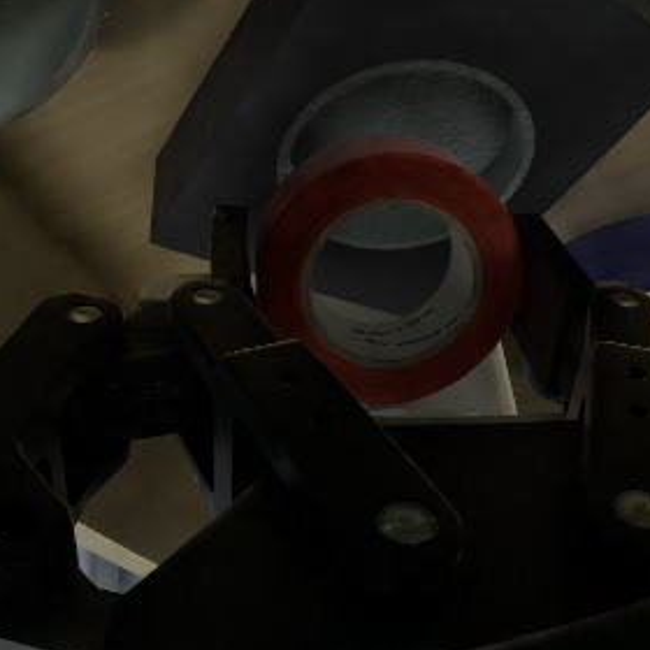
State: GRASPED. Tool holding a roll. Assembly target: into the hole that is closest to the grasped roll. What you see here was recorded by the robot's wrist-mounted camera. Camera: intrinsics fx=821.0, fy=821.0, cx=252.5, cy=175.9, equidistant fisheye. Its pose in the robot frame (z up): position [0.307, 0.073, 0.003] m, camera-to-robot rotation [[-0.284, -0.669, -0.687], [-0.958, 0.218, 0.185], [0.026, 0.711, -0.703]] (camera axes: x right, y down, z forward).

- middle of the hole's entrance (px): [408, 165]
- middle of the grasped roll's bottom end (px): [378, 254]
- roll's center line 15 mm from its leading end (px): [389, 280]
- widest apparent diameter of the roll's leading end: 246 px
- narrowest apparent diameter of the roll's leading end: 226 px
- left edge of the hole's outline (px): [289, 188]
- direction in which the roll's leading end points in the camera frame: [0.00, -0.25, 0.97]
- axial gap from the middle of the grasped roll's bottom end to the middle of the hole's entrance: 19 mm
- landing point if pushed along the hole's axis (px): [368, 192]

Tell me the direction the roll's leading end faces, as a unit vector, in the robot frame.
[-0.49, 0.13, -0.86]

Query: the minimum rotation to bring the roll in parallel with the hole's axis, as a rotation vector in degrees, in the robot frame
[-8, -30, 0]

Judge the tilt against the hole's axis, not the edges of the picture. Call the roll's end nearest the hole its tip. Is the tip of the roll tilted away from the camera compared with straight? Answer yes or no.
yes

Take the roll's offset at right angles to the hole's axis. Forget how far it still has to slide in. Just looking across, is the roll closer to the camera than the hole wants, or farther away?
farther away

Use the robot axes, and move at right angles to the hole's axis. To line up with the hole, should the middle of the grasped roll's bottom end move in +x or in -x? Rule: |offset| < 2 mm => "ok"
+x

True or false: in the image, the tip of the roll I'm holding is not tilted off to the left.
False
